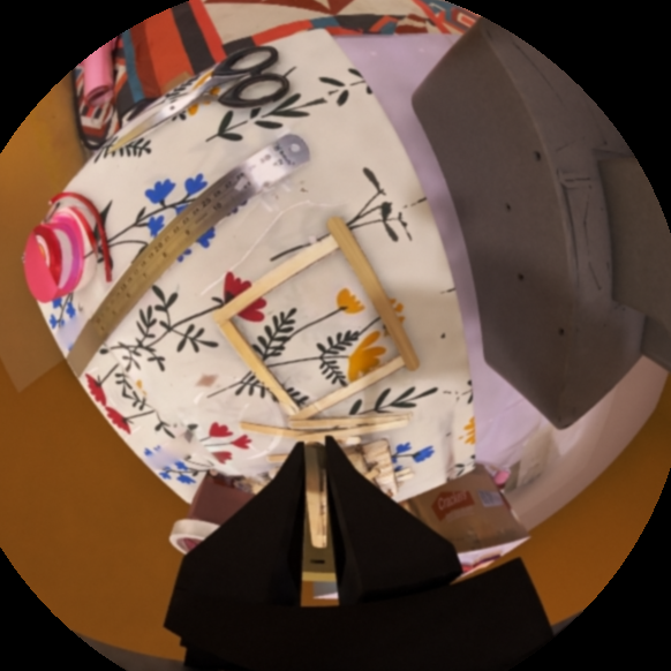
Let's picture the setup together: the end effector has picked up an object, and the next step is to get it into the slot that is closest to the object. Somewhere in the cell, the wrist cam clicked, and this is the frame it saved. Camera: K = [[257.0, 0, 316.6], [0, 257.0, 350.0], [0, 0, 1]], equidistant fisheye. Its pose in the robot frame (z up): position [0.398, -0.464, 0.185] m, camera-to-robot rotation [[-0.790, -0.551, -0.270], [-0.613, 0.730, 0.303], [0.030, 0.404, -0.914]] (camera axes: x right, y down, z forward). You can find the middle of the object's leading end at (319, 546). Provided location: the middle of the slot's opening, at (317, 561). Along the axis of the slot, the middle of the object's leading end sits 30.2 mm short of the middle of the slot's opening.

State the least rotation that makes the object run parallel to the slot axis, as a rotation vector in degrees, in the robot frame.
[2, 1, -9]

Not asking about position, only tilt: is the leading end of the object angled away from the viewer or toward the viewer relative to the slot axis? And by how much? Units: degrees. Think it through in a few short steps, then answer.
Leading end at (319, 546)
50 mm back along its center line: (318, 519)
If it were straight, that would be at (330, 517)
The difference has a component of 5.5 px toward the viewer
At about 1.34 px/mm, that's 5.5 / 1.34 = 4.1 mm
Its back end leans asin(4.1 / 50) = 5° that way, so its leading end points away from the viewer
Final answer: 5 deg away

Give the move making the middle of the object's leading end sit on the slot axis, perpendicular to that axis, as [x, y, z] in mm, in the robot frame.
[-1.9, -1.2, 2.7]

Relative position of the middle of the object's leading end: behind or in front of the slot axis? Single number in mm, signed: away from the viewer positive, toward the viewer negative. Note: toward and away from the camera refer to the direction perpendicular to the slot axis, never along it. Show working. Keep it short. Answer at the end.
Leading end at (319, 546), slot at (317, 561)
Gap along the axis ≈ 30.2 mm
Pushed straight in, it lands at (314, 558)
Its miss has a component of 1.7 px away from the viewer
Scale that way ≈ 1.01 px/mm
Offset = 1.7 / 1.01 = 1.7 mm
Final answer: +1.7

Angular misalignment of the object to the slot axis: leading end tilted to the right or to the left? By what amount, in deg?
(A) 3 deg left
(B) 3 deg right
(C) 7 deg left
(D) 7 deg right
D

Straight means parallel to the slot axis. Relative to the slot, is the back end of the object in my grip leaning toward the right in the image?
No

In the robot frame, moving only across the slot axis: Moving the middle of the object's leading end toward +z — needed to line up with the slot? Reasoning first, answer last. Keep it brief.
Move to the right ≈ 3.0 mm, along [-0.81, -0.48, 0.35]
Move away from the viewer ≈ -1.7 mm, along [-0.30, -0.18, -0.94]
z: 3.0 × 0.35 + -1.7 × -0.94 = 2.6 mm
Final answer: yes

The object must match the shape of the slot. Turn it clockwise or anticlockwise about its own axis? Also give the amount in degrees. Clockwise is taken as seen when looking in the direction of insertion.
9 deg anticlockwise

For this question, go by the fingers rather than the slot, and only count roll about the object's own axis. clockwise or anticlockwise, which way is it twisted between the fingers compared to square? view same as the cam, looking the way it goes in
clockwise

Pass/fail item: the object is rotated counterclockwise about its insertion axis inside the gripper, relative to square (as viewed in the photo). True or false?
False
